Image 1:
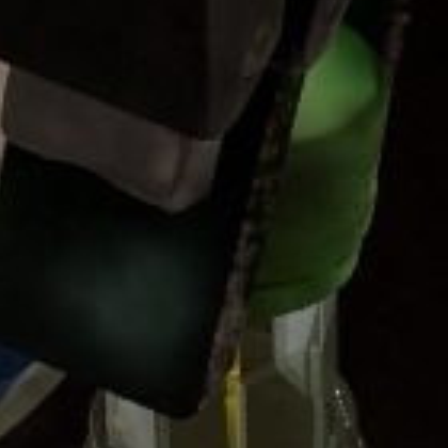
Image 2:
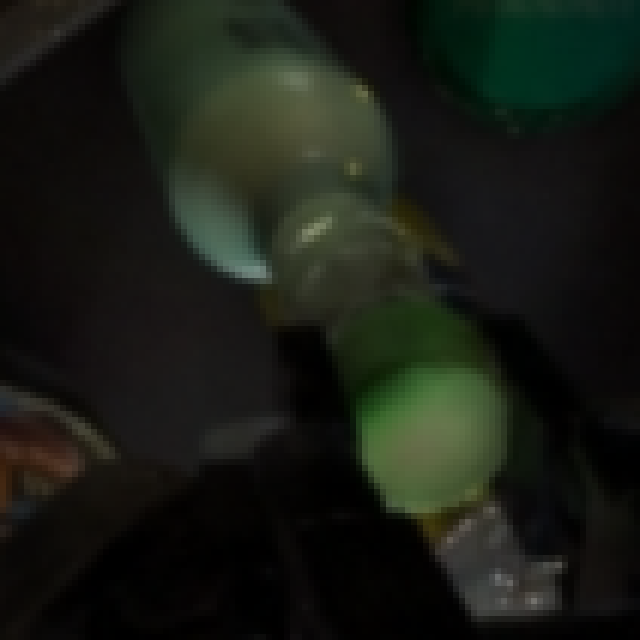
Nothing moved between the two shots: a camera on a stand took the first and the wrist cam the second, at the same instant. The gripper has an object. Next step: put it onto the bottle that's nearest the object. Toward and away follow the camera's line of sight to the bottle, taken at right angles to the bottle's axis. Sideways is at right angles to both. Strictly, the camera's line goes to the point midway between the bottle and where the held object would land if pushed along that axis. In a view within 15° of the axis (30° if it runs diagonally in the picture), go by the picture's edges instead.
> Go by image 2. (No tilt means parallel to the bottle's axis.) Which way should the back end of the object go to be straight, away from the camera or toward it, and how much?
Away from the camera, 9 degrees.
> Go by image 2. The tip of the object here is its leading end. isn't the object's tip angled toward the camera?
no
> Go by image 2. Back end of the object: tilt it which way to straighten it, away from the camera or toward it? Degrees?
Away from the camera, 9°
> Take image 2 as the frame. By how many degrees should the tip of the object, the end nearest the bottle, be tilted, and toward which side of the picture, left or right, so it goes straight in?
3° to the left
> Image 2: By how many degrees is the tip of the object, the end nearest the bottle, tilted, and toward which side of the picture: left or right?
3° to the right
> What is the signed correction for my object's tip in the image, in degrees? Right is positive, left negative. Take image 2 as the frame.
-3°
